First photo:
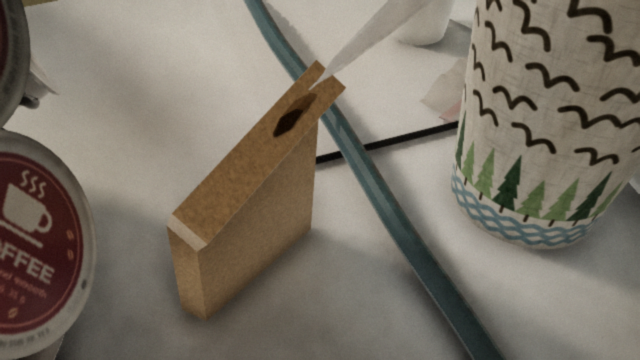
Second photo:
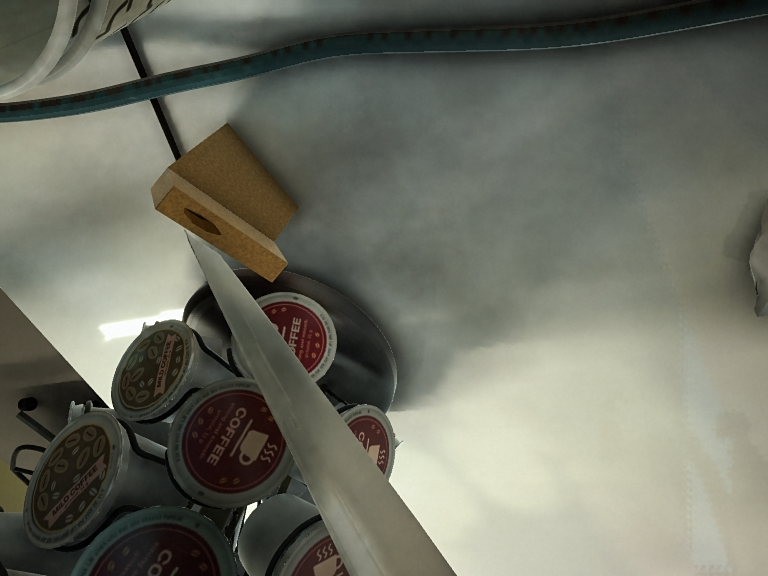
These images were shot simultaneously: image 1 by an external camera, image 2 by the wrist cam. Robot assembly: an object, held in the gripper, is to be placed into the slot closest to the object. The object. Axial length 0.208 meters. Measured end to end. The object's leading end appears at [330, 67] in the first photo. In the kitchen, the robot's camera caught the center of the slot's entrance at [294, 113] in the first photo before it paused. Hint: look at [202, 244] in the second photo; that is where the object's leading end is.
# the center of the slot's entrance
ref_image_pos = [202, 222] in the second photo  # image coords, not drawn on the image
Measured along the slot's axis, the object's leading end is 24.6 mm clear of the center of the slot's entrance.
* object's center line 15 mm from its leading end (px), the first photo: [358, 42]
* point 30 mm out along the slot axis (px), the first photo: [331, 71]
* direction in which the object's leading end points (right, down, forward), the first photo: [-0.36, 0.14, 0.92]
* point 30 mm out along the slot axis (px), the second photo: [214, 253]
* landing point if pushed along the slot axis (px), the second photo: [192, 219]
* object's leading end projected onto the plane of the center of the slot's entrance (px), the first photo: [300, 102]
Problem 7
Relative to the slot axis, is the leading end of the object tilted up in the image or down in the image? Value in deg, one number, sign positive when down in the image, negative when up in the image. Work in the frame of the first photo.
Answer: -3
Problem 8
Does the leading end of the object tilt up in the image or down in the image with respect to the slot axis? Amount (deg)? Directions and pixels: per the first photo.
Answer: 3° up
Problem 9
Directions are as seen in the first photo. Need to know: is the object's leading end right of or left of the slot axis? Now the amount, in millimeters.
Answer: 2 mm right
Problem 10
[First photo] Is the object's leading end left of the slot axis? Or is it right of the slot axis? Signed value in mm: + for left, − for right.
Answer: -2
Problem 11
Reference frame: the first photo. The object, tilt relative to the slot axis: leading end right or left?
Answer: left
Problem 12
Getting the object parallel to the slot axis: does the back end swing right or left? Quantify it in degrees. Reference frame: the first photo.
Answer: 3° left
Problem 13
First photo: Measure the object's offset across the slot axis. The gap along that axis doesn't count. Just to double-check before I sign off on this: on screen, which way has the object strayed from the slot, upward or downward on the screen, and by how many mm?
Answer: Upward, 3 mm
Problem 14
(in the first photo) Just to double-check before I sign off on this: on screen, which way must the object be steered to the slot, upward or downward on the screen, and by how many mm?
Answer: Downward, 3 mm
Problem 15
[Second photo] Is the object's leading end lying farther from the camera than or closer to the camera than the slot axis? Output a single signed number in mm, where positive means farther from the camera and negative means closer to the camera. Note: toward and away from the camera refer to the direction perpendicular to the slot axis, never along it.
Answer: -3
